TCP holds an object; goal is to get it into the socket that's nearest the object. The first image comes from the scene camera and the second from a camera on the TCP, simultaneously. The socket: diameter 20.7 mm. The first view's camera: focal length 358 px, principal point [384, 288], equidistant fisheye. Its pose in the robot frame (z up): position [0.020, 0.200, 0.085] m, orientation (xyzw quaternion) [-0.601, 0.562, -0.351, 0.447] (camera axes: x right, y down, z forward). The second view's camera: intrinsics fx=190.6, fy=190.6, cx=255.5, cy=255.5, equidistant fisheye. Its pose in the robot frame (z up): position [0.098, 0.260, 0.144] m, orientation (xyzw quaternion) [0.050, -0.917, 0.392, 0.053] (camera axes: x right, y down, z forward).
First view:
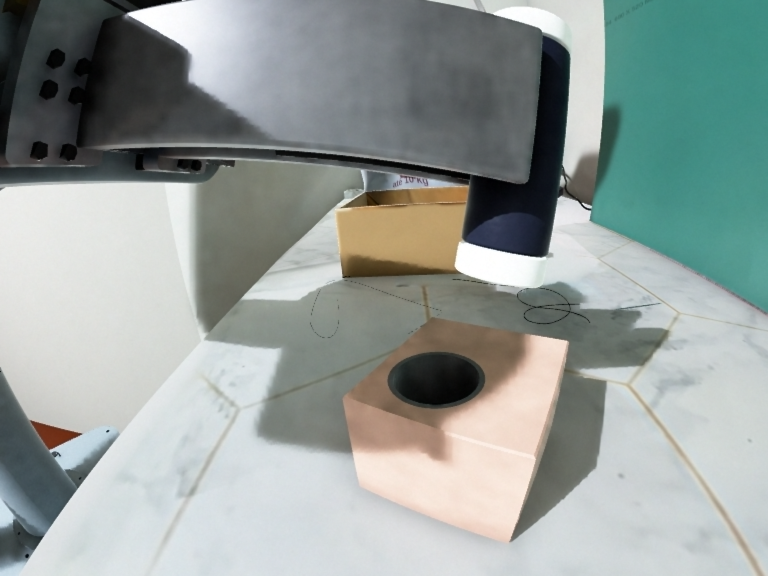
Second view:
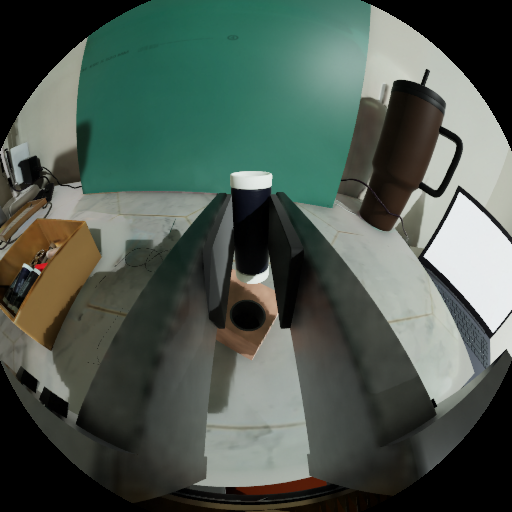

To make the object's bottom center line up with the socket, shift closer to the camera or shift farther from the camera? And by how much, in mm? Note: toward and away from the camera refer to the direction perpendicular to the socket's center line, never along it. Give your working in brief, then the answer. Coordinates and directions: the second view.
The second view: bottom at [252, 273], socket at [247, 314]
The first view: bottom at [498, 276], socket at [436, 377]
Let g be the gap along the axis, d the offset away from the second view's camera, and s the offset to the right in the second view
s ≈ -2.4 mm
In the second view it looks 23.8 mm out along the axis: 0.48 g + 0.88 d + 0.02 s = 23.8
In the first view it looks 20.7 mm out along the axis: 0.81 g - 0.06 d - 0.58 s = 20.7
Solving: g = 24.8 mm, d = 13.6 mm
Answer: 13.6 mm closer
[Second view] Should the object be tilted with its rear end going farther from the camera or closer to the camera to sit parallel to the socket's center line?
Closer
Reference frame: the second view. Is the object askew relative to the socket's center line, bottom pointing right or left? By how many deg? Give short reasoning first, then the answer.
Bottom at [252, 273]
50 mm back along its center line: [251, 187]
If it were straight, that would be at [267, 196]
The difference has a component of 18.3 px left
At about 2.26 px/mm, that's 18.3 / 2.26 = 8.1 mm
Its rear end leans asin(8.1 / 50) = 9° that way, so its bottom points right
Answer: 9° right
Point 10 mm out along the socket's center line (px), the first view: [435, 341]
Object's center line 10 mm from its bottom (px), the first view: [507, 229]
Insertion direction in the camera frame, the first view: [0.08, 0.93, 0.35]
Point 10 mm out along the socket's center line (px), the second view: [249, 307]
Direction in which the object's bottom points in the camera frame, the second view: [0.00, 0.85, 0.53]
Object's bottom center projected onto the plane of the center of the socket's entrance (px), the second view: [247, 297]
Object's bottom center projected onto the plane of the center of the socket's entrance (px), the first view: [493, 372]
